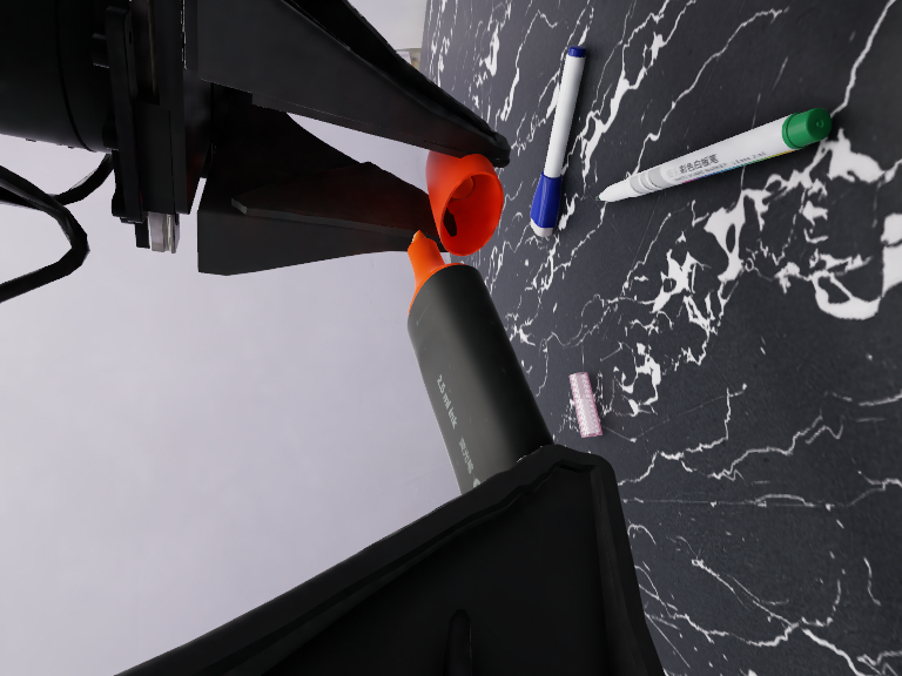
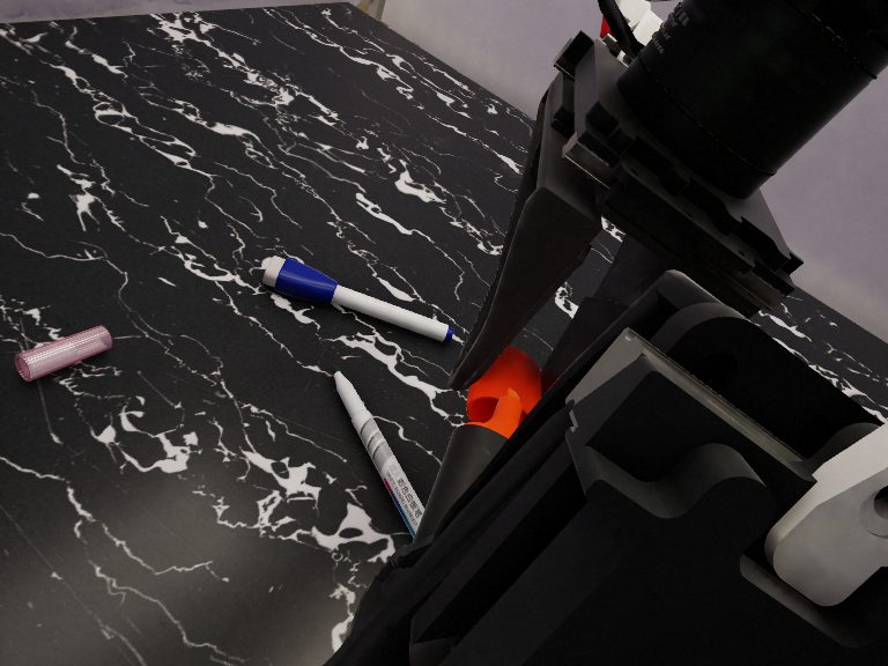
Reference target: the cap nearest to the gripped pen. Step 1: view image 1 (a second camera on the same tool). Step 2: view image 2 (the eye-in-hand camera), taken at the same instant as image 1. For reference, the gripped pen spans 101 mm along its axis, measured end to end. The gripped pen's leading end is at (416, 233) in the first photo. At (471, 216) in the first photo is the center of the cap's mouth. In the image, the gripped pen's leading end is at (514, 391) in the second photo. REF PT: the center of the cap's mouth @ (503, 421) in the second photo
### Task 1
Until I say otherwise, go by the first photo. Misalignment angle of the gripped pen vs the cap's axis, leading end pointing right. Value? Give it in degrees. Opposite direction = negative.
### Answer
-4

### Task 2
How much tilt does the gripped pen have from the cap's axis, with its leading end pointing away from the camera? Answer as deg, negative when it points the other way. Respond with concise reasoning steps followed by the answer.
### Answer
Leading end at (416, 233)
50 mm back along its center line: (473, 385)
If it were straight, that would be at (450, 371)
The difference has a component of 22.6 px away from the camera
At about 3.09 px/mm, that's 22.6 / 3.09 = 7.3 mm
Its rear end leans asin(7.3 / 50) = 8° that way, so its leading end points towards the camera
=> -8

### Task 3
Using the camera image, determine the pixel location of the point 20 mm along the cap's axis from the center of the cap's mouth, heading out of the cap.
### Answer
(488, 259)

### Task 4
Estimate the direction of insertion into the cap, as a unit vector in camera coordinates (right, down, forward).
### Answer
[-0.18, -0.70, 0.69]

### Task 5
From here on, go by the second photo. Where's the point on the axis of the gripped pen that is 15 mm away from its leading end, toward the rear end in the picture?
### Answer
(504, 424)

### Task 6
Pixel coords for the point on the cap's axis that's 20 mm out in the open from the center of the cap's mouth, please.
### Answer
(499, 464)

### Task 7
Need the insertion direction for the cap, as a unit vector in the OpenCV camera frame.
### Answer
[0.13, -0.57, 0.81]

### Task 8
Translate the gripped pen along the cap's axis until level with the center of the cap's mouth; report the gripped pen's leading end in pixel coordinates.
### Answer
(514, 385)

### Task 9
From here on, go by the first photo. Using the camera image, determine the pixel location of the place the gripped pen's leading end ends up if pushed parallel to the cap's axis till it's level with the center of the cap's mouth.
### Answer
(414, 227)
